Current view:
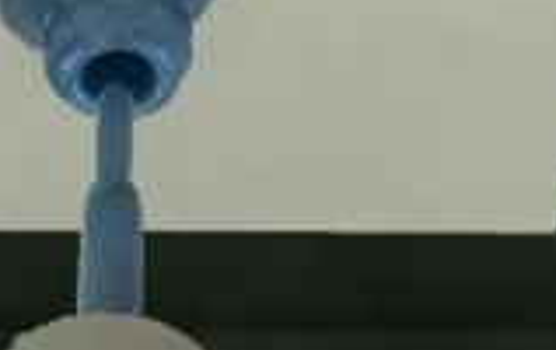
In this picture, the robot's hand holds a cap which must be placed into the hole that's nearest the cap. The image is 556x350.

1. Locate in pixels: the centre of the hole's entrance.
(118,79)
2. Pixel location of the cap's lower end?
(115,86)
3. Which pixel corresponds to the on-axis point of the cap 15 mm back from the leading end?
(112,209)
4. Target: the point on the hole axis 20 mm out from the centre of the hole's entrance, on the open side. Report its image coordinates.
(118,257)
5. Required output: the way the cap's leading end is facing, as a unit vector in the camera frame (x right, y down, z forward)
[0.00, -0.70, 0.71]
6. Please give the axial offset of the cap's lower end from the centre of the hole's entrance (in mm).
1.0
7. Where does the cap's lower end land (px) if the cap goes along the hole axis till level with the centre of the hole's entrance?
(115,77)
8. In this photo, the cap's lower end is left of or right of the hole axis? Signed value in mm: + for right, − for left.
-0.2
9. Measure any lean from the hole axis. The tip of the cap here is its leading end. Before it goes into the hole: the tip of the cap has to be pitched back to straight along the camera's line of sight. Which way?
Toward the lens
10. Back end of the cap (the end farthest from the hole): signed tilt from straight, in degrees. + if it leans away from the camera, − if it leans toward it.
-4.0°
